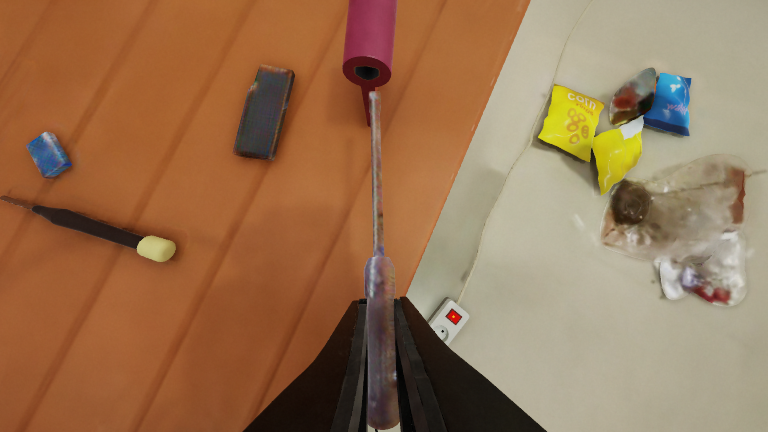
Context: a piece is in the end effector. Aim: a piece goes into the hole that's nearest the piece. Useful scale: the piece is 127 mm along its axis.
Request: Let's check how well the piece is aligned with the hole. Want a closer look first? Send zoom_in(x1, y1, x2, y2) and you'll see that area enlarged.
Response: zoom_in(320, 30, 430, 140)
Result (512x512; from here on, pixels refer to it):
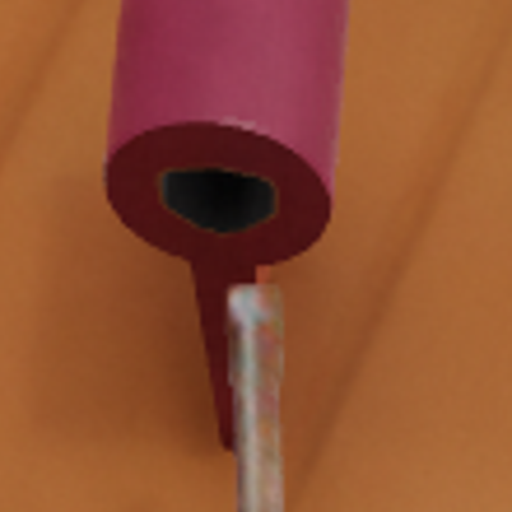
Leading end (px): (253, 291)
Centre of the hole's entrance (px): (218, 201)
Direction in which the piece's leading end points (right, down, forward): [-0.03, -0.97, 0.24]
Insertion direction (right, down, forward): [0.08, -0.99, 0.09]
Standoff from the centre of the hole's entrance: 6.8 mm
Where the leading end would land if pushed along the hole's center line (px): (259, 224)
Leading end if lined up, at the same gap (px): (212, 270)
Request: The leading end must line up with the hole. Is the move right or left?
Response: Left
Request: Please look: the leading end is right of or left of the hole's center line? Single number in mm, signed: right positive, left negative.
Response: 4.1
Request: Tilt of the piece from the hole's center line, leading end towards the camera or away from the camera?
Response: Away
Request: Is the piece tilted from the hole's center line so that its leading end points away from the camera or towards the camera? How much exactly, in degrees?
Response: Away, 10°
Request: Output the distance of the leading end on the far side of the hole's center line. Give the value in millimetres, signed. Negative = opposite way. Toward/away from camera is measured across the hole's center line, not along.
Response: 2.5
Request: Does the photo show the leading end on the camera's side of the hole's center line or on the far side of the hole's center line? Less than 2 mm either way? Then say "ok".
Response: Far side
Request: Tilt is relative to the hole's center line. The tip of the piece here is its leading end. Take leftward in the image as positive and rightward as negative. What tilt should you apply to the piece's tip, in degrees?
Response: -5°
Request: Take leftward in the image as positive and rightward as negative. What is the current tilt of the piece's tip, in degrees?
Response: 5°
